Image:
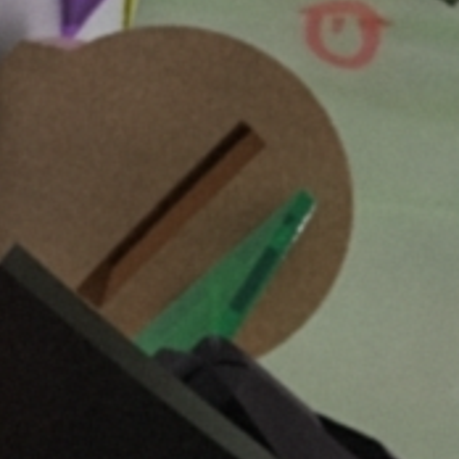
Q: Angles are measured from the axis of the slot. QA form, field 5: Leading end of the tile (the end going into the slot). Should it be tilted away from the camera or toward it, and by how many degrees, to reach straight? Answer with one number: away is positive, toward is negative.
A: 2.4°

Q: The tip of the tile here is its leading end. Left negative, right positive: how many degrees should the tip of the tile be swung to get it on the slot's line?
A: -2.2°

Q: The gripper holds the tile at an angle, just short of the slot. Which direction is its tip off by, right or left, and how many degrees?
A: Right, 2.2 degrees

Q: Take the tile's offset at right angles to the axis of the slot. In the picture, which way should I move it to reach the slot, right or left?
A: left

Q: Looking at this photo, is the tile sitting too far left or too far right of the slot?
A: It's sitting too far right.

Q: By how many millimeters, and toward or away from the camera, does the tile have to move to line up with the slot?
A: 12 mm toward the camera.

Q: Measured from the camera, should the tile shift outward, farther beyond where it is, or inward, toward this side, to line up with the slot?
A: Inward

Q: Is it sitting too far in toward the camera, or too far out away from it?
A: Too far out away from it
